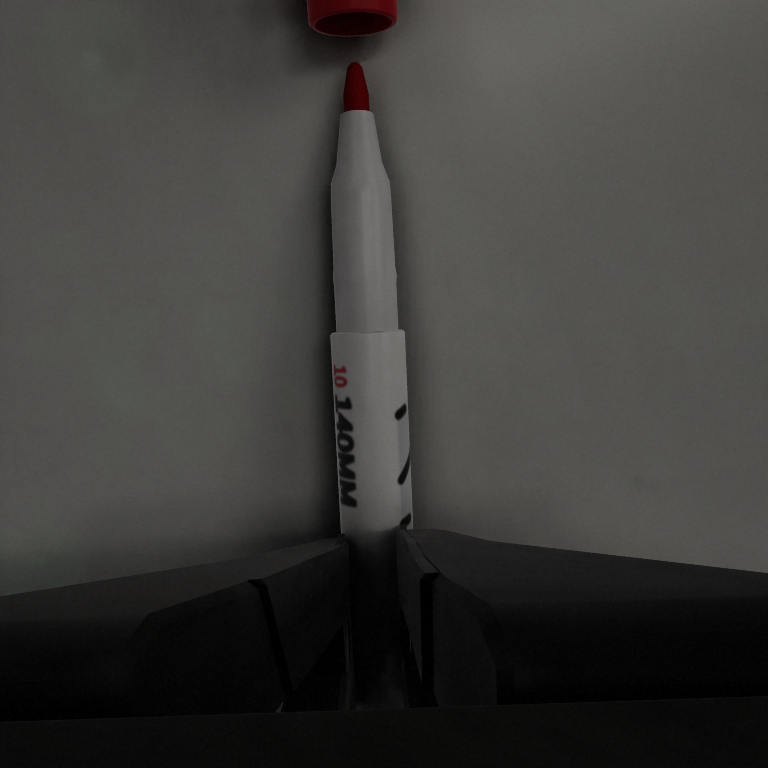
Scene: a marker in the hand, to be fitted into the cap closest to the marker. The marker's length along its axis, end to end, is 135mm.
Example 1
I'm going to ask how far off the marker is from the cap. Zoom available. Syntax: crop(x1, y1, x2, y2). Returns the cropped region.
crop(200, 0, 580, 380)
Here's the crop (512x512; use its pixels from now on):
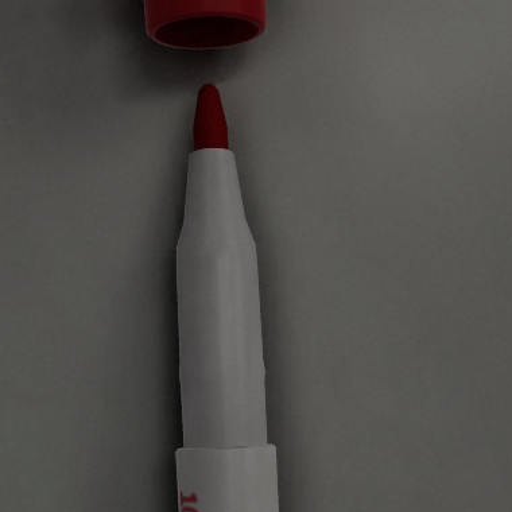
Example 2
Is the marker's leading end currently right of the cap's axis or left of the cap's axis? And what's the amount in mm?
0.2 mm left
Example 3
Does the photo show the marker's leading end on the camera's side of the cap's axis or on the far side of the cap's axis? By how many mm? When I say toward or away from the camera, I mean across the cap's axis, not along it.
5.6 mm to the far side
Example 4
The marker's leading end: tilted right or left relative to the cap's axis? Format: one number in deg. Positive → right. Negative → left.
0
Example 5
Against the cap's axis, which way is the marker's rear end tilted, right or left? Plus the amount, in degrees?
0°
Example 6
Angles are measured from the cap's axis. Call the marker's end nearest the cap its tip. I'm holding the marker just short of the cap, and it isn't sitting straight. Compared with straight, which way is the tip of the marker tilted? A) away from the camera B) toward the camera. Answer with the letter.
A
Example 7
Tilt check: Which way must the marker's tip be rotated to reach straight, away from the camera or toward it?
The tip must be rotated 7° toward the camera.
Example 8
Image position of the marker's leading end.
(208, 84)
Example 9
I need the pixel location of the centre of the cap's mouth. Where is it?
(206, 32)
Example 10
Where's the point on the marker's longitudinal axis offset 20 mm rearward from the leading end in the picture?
(218, 293)
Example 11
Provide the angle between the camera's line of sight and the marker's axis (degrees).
70
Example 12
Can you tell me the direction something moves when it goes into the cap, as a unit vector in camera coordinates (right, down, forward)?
[-0.05, -0.98, -0.22]
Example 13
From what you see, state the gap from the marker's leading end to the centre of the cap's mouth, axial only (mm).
3.0
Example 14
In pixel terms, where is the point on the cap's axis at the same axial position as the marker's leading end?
(208, 69)
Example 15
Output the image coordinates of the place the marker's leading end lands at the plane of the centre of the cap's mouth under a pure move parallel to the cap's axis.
(206, 50)
